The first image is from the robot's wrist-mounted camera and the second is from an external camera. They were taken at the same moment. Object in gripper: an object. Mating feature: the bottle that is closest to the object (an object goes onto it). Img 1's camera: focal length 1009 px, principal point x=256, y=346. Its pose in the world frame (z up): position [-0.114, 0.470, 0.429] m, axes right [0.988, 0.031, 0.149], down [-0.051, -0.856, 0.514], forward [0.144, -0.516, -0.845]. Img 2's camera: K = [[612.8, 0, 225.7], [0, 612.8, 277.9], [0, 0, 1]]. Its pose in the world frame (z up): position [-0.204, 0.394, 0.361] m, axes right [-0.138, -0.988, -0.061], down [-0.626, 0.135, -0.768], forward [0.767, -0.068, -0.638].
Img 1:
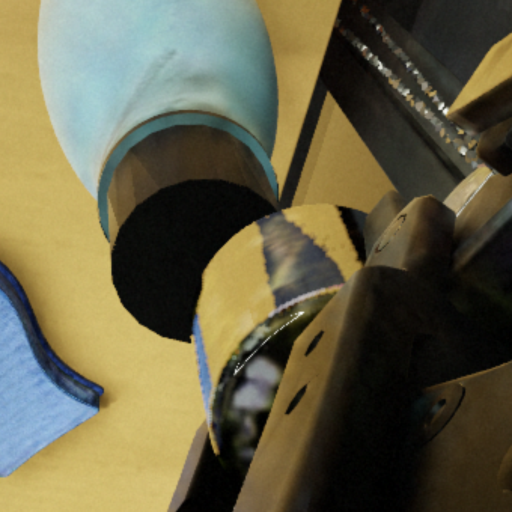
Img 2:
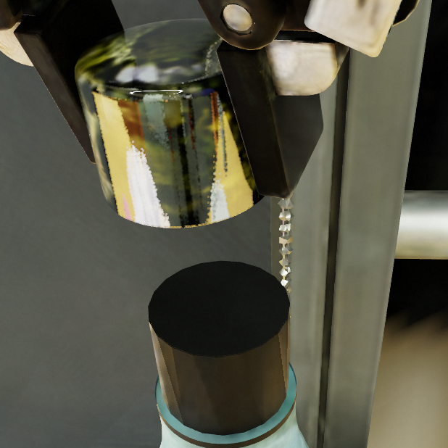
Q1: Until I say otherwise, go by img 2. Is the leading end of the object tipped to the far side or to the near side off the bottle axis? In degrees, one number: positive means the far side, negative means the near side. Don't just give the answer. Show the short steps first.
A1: If it were straight, the object would be seen about 60° from end-on
It's seen about 60° from end-on
Its tail end leans 60 - 60 = 0°
Answer: 0

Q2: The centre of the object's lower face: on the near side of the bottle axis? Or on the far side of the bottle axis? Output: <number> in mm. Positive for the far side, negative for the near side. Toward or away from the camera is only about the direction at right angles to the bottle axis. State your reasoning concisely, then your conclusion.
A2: Img 2: leading end at x=189, y=179, bottle at x=218, y=303
Img 1: leading end at x=309, y=315, bottle at x=203, y=265
Let g be the gap along the axis, d the offset away from img 2's camera, and s the offset to the right in img 2
s ≈ -3.8 mm
In img 2 it looks 28.7 mm out along the axis: 0.74 g + 0.67 d + 0.01 s = 28.7
In img 1 it looks 14.8 mm across the axis (right is positive): 0.97 d - 0.26 s = 14.8
Solving: g = 25.9 mm, d = 14.2 mm
Answer: +14.2

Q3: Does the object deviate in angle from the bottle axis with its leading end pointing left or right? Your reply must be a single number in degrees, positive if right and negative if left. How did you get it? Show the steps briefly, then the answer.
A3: Leading end at x=189, y=179
30 mm back along its center line: x=171, y=47
If it were straight, that would be at x=173, y=47
The difference has a component of 2.0 px left
At about 5.1 px/mm, that's 2.0 / 5.1 = 0.4 mm
Its tail end leans asin(0.4 / 30) = 1° that way, so its leading end points right
Answer: +1

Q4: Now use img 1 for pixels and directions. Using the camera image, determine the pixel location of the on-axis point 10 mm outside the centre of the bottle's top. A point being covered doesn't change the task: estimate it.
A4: x=209, y=290

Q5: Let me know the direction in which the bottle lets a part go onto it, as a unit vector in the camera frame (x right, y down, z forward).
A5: [-0.15, -0.51, 0.84]

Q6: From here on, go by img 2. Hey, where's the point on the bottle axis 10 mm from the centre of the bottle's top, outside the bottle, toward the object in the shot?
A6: x=215, y=271

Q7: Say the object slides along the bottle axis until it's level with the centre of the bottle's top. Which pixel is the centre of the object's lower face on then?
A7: x=199, y=268

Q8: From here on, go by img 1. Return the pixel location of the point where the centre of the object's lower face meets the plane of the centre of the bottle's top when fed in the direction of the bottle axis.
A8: x=282, y=247
